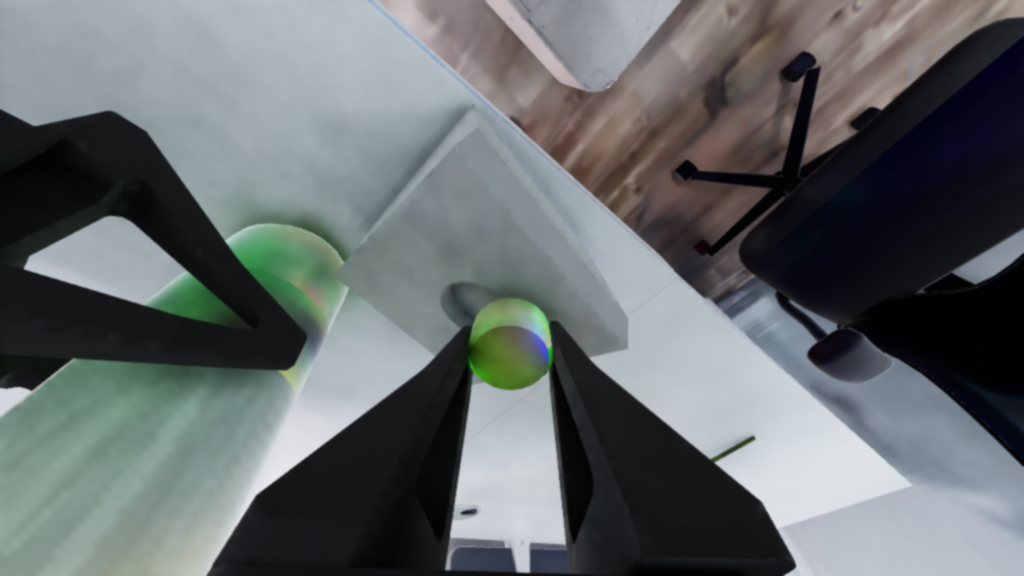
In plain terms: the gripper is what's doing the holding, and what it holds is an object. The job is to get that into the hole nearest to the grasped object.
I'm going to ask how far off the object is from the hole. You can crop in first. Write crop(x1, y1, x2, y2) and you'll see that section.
crop(410, 150, 700, 440)
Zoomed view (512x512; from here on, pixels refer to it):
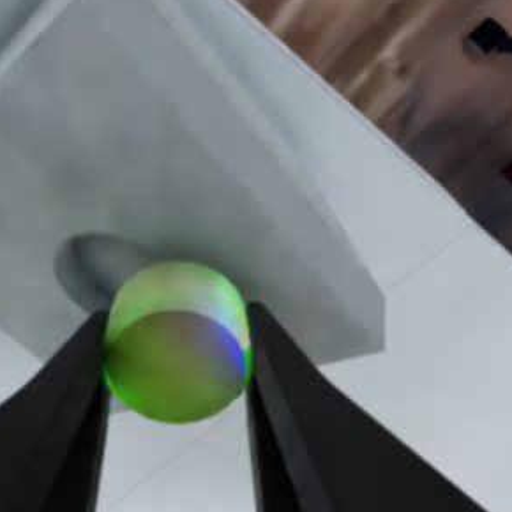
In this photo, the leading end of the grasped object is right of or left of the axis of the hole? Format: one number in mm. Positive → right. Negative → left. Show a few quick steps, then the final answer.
Leading end at (178, 322), hole at (118, 285)
Gap along the axis ≈ 9.5 mm
Pushed straight in, it lands at (189, 291)
Its miss has a component of 68.1 px right
Scale that way ≈ 4.14 px/mm
Offset = 68.1 / 4.14 = 16.4 mm
Final answer: 16.4
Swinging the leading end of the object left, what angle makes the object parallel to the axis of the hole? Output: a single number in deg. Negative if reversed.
-7
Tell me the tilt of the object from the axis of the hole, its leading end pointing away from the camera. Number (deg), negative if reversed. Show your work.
If it were straight, the object would be seen about 54° from end-on
It's seen about 32° from end-on
Its tail end leans 54 - 32 = 22° towards the camera, so its leading end points away from the camera
Final answer: 22
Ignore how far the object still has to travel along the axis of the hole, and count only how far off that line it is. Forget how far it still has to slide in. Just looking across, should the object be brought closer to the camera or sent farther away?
farther away
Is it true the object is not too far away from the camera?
Yes
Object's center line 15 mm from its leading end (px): (176, 363)
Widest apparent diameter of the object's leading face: 136 px
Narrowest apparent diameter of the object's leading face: 116 px
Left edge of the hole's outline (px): (53, 257)
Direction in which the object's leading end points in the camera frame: [0.02, -0.40, 0.91]
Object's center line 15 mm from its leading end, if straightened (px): (157, 378)
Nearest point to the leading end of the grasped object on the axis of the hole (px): (103, 314)
